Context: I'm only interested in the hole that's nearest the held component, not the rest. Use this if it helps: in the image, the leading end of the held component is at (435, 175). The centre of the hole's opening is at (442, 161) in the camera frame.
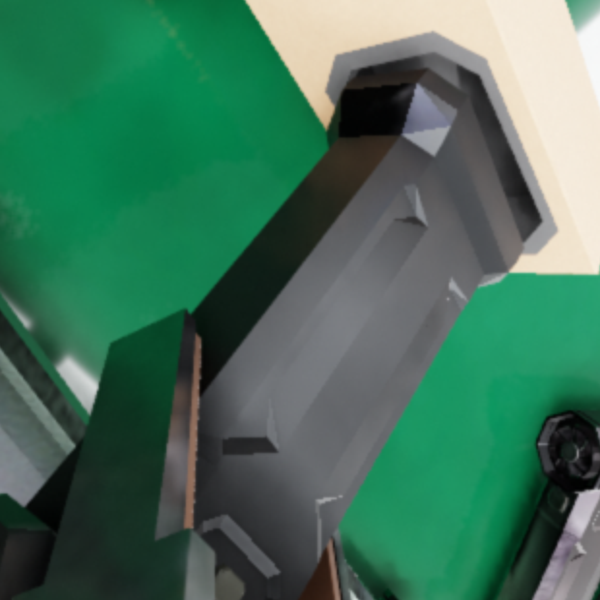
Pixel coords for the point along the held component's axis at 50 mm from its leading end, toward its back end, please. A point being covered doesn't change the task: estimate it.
(335, 319)

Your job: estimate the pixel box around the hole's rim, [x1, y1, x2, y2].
[343, 52, 538, 243]

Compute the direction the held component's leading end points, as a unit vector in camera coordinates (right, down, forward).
[0.55, -0.67, 0.49]

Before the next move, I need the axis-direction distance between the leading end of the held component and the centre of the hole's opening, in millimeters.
5 mm

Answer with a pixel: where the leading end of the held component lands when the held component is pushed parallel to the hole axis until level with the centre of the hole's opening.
(441, 161)

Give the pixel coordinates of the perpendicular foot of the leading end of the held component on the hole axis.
(436, 175)

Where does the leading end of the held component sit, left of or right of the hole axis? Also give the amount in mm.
0 mm

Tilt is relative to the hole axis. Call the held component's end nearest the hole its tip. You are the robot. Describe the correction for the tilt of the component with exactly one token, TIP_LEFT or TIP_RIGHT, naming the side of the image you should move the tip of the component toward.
TIP_LEFT

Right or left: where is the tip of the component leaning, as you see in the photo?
right
